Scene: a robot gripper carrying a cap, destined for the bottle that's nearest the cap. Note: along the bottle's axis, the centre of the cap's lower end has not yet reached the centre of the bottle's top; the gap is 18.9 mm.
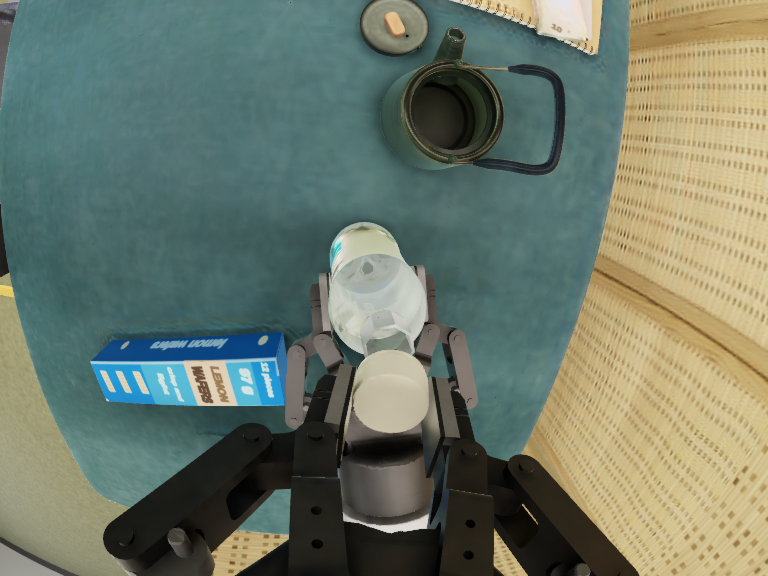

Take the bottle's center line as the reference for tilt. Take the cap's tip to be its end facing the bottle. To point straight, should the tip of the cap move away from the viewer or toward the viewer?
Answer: toward

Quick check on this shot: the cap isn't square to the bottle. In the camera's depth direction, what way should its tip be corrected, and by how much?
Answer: Toward the camera, 3°

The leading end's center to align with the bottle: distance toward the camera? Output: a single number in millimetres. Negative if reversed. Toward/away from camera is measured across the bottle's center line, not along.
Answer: 3.5

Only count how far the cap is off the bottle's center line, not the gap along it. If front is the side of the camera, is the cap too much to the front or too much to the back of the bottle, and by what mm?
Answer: Too much to the back, 3.5 mm.
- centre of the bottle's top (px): (388, 348)
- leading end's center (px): (391, 379)
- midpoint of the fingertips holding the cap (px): (389, 398)
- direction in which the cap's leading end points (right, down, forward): [0.04, -0.35, 0.94]
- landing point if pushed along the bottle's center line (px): (385, 355)
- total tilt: 10°
